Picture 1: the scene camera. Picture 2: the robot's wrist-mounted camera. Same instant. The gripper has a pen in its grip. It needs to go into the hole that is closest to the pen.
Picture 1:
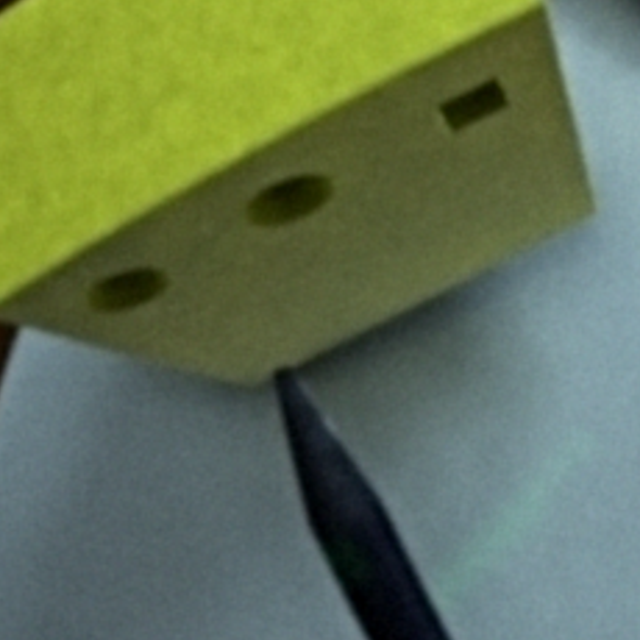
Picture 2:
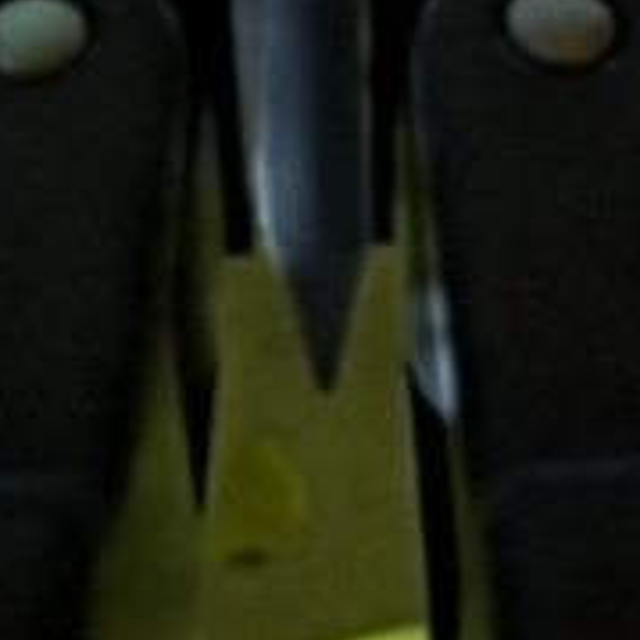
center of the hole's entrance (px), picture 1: [289, 201]
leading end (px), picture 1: [279, 368]
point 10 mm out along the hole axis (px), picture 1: [315, 270]
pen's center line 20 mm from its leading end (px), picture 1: [347, 517]
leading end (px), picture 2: [326, 381]
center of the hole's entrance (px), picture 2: [238, 500]
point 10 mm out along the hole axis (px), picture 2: [233, 452]
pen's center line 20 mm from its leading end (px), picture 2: [321, 210]
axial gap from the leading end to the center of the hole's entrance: 19.3 mm
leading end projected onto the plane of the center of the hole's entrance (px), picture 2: [329, 479]
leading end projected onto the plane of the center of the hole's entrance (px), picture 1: [230, 232]
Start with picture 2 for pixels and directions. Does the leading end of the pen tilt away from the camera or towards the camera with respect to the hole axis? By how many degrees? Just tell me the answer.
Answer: 13.8° towards
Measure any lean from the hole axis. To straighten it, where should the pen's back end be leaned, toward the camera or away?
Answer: It should be leaned toward the camera.
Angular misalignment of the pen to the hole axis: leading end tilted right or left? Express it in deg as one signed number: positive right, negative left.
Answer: -0.9
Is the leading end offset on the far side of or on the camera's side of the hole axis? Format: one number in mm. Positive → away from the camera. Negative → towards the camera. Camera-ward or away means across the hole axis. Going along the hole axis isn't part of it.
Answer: +1.1
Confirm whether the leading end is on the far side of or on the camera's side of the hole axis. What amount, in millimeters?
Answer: 1.1 mm to the far side
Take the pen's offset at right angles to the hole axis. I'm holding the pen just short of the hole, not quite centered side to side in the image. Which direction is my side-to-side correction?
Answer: Leftward.
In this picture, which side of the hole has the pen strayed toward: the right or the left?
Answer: It has strayed toward the right.
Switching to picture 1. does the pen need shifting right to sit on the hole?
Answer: yes
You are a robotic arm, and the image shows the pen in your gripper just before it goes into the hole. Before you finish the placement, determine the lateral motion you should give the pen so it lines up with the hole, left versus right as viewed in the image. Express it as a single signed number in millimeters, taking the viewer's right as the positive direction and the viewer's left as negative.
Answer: +8.6 mm
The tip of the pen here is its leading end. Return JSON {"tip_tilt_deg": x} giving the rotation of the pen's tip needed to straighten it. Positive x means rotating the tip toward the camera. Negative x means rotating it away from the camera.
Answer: {"tip_tilt_deg": -13.8}
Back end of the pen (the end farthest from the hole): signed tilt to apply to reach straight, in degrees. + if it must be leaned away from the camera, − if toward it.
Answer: -13.8°
